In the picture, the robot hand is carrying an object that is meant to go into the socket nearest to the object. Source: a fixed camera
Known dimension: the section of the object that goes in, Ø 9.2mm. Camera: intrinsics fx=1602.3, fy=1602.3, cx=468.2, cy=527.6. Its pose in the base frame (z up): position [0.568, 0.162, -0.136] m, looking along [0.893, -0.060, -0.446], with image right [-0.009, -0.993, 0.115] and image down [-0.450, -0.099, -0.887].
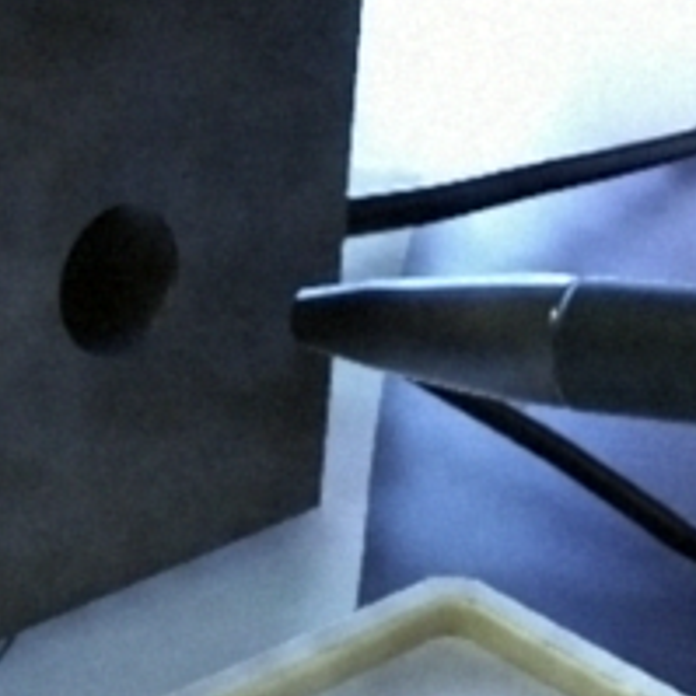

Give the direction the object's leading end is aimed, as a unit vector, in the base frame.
[0.44, 0.88, -0.17]

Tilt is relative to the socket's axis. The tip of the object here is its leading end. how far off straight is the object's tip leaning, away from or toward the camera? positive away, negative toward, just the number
-6°

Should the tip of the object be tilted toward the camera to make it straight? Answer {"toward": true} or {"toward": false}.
{"toward": false}

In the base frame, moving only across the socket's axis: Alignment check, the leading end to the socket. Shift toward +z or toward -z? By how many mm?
-z, 2.6 mm

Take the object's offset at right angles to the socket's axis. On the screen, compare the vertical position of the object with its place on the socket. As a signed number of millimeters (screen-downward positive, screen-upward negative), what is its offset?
-2.5 mm

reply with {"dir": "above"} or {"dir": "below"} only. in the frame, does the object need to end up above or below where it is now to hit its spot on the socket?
{"dir": "below"}

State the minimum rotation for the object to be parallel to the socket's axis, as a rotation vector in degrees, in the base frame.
[8, -6, -11]

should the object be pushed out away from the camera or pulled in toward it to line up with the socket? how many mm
pushed out away from the camera, 0.7 mm

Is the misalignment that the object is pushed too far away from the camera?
No

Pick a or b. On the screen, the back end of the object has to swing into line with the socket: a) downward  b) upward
a

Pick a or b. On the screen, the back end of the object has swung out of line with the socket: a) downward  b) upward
b

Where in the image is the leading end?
(304, 318)

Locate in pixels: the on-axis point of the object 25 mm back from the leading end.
(624, 348)

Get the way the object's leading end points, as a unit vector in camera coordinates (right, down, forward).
[-0.90, -0.14, 0.41]

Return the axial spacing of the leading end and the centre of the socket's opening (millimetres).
19.0 mm

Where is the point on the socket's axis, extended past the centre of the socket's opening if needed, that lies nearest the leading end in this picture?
(298, 352)

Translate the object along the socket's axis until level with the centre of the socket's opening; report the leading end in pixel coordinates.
(126, 249)

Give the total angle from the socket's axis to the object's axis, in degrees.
15 degrees
